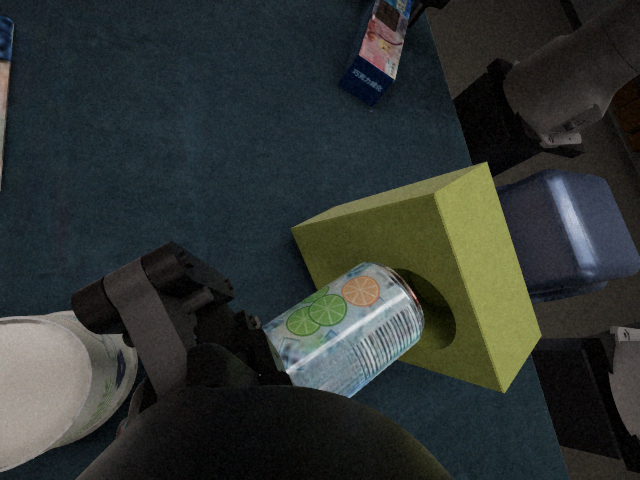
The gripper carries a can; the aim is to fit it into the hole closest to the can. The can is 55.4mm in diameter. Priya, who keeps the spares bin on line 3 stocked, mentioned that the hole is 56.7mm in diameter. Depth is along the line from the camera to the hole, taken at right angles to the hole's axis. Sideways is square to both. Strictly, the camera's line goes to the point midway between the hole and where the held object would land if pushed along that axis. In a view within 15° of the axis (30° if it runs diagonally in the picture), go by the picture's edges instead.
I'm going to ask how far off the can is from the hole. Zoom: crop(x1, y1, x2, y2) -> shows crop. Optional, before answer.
crop(240, 180, 480, 420)
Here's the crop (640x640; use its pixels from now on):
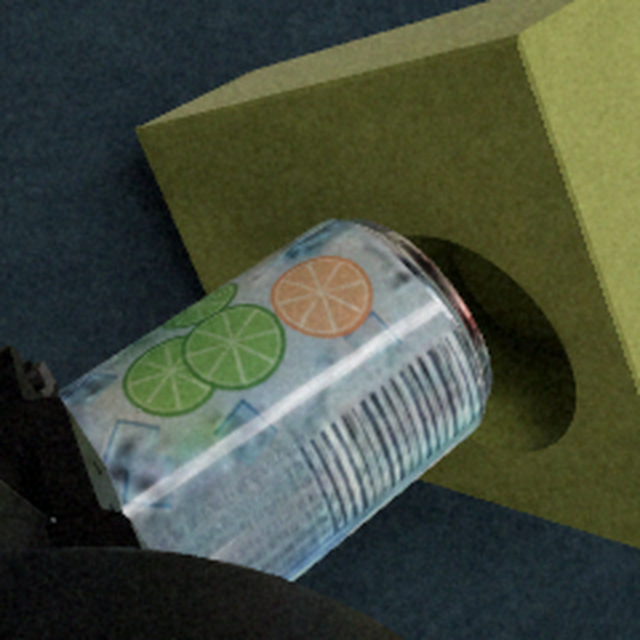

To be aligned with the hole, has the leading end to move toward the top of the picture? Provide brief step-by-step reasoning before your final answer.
Leading end at [407, 312], hole at [458, 344]
Gap along the axis ≈ 8.1 mm
Pushed straight in, it lands at [428, 295]
Its miss has a component of 57.3 px toward the top of the picture
Scale that way ≈ 4.53 px/mm
Offset = 57.3 / 4.53 = 12.6 mm
So: No

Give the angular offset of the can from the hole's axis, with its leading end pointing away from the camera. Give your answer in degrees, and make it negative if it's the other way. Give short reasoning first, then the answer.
If it were straight, the can would be seen about 53° from end-on
It's seen about 64° from end-on
Its back end leans 64 - 53 = 11° further from the camera, so its leading end points nearer to the camera
So: -11

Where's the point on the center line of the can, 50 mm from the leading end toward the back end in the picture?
[230, 441]

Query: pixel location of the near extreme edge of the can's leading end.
[445, 273]

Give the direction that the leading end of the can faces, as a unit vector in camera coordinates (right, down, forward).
[0.81, -0.47, 0.35]

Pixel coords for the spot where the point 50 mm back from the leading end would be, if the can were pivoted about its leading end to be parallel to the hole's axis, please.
[248, 441]
